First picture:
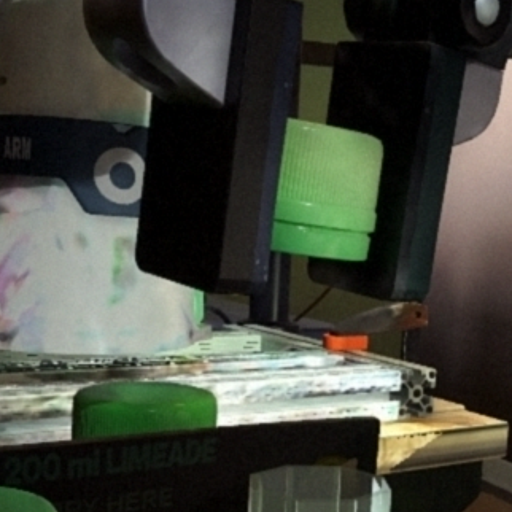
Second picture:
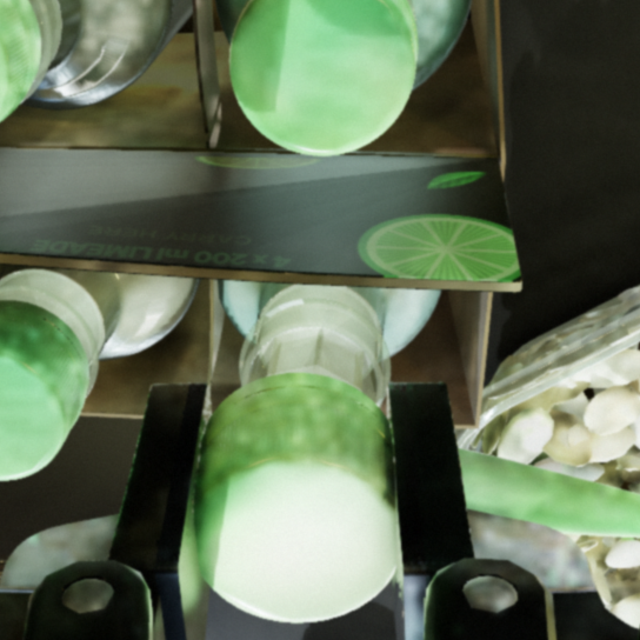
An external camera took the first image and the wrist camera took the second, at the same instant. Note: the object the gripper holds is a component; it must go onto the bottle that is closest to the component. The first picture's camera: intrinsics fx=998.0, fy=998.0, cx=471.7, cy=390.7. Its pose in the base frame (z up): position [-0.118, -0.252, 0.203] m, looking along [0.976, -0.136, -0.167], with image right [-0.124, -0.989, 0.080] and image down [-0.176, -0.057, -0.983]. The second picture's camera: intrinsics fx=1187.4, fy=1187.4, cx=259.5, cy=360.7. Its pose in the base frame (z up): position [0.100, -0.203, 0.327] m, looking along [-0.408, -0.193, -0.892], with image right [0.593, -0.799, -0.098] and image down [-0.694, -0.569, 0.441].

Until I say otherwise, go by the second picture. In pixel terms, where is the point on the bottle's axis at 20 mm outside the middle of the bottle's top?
[298, 492]

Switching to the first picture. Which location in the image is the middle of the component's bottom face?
[282, 246]

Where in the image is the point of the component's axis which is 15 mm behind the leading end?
[295, 143]

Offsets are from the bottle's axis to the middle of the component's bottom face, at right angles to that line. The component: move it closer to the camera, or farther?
Closer

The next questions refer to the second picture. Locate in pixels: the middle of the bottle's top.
[307, 423]

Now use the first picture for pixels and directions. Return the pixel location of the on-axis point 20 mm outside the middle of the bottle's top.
[327, 344]

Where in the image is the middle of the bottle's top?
[319, 482]

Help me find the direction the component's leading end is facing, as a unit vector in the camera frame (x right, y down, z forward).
[-0.16, 0.97, 0.17]

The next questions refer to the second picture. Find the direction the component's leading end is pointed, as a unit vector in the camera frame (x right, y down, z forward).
[0.04, -0.50, 0.86]

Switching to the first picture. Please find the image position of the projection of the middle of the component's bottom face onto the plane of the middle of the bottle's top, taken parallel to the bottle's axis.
[272, 460]

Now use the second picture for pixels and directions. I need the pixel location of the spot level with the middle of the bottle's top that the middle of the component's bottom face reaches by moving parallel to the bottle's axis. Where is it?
[313, 346]

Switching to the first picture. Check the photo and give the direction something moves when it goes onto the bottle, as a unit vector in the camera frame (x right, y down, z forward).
[-0.08, 0.98, 0.17]

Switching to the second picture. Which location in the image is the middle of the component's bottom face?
[298, 456]

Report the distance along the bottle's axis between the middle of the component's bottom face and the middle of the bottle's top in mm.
32.6 mm

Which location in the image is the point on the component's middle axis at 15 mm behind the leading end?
[296, 530]

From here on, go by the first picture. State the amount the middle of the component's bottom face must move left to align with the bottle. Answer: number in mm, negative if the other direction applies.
-7.1

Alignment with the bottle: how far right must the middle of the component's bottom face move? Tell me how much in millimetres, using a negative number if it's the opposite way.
7.1

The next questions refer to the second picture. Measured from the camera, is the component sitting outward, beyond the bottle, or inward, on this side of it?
Inward
